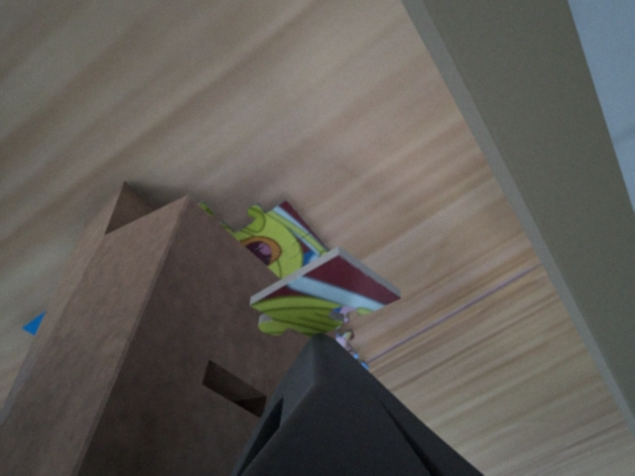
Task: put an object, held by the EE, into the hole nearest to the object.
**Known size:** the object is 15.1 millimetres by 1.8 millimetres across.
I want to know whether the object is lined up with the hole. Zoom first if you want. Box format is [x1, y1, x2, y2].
[70, 96, 450, 476]
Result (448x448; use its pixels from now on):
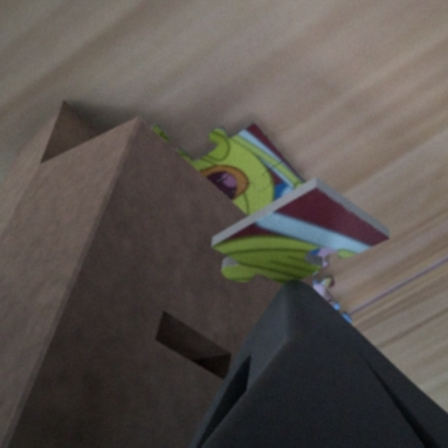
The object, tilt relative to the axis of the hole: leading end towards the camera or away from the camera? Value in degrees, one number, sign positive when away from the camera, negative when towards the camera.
7
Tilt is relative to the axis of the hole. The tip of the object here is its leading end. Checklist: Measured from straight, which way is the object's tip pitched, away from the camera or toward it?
The tip is pitched 7° away from the camera.
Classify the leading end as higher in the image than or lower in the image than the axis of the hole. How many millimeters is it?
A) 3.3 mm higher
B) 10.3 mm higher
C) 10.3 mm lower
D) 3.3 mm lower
B
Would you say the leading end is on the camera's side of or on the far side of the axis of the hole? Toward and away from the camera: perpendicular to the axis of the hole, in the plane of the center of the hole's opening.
Camera's side
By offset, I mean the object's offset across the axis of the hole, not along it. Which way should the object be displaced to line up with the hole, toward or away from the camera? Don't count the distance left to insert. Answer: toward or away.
away
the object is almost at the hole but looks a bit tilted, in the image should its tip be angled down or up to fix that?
its tip should be angled up.
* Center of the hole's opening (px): (196, 347)
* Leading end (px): (228, 273)
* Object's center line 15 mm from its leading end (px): (299, 237)
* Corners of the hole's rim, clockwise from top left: (163, 310), (231, 353), (226, 381), (155, 340)
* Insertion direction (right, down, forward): [-0.83, 0.29, 0.48]
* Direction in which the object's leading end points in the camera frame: [-0.72, 0.44, 0.54]
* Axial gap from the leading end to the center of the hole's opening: 14.5 mm
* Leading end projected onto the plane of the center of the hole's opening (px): (162, 291)
